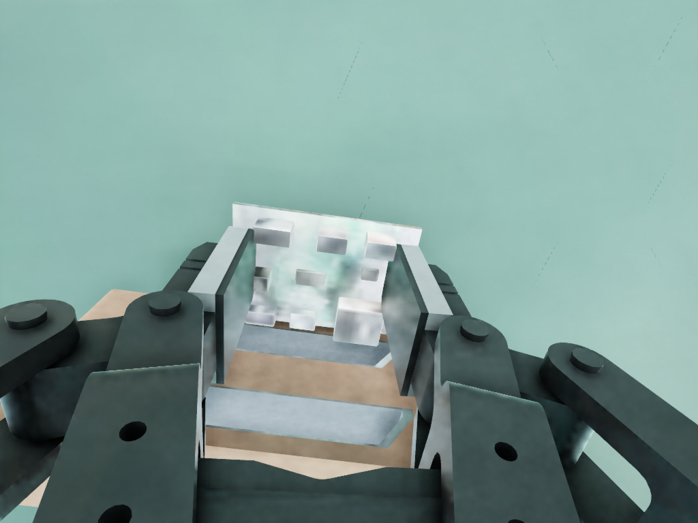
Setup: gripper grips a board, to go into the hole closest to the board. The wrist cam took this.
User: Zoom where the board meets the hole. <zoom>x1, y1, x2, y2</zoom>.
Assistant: <zoom>190, 120, 500, 430</zoom>
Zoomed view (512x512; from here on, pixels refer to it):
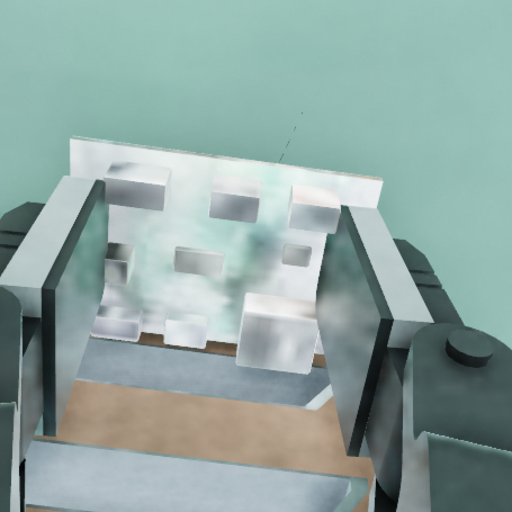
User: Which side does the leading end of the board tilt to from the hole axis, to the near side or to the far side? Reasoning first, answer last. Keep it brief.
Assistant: If it were straight, the board would be seen about 53° from end-on
It's seen about 50° from end-on
Its back end leans 53 - 50 = 3° to the near side, so its leading end points to the far side
=> Far side
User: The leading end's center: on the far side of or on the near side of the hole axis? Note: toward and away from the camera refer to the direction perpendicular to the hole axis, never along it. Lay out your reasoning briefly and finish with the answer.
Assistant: Leading end at (205, 349), hole at (190, 371)
Gap along the axis ≈ 2.6 mm
Pushed straight in, it lands at (203, 360)
Its miss has a component of 11.9 px to the far side
Scale that way ≈ 3.34 px/mm
Offset = 11.9 / 3.34 = 3.6 mm
=> Far side
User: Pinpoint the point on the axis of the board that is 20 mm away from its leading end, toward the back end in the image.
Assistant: (215, 261)
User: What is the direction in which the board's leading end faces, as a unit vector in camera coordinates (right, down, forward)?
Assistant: [-0.13, 0.86, 0.50]
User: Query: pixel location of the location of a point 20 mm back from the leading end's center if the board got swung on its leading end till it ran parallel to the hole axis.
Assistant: (216, 258)
